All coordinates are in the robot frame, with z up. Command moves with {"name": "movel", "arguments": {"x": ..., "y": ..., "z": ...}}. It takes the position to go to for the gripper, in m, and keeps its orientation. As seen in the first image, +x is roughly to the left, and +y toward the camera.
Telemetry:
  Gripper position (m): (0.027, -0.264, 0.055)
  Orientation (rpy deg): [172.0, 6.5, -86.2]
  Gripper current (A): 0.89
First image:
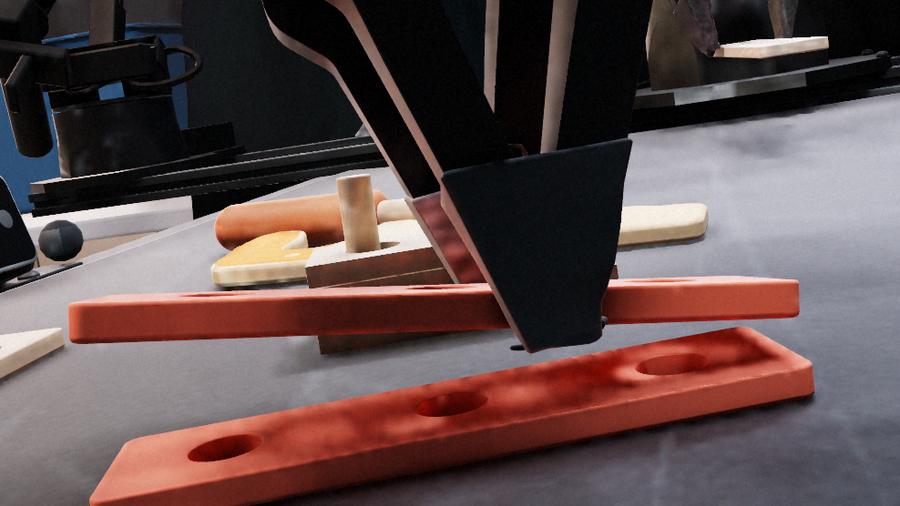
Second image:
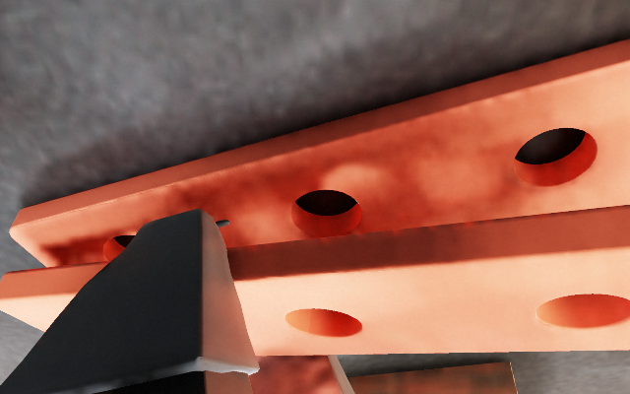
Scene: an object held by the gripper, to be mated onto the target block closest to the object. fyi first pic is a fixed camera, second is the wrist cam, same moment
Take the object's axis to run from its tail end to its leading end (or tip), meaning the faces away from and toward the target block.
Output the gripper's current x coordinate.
0.027

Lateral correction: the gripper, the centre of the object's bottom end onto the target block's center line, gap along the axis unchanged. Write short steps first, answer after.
Now at (0.027, -0.264, 0.055)
Move by (0.000, 0.002, 0.000)
x: 0.027 + 0.000 = 0.027
y: -0.264 + 0.002 = -0.262
z: 0.055 + 0.000 = 0.055
Final answer: {"name": "movel", "arguments": {"x": 0.027, "y": -0.262, "z": 0.055}}

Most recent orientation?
[172.0, 6.5, -86.2]
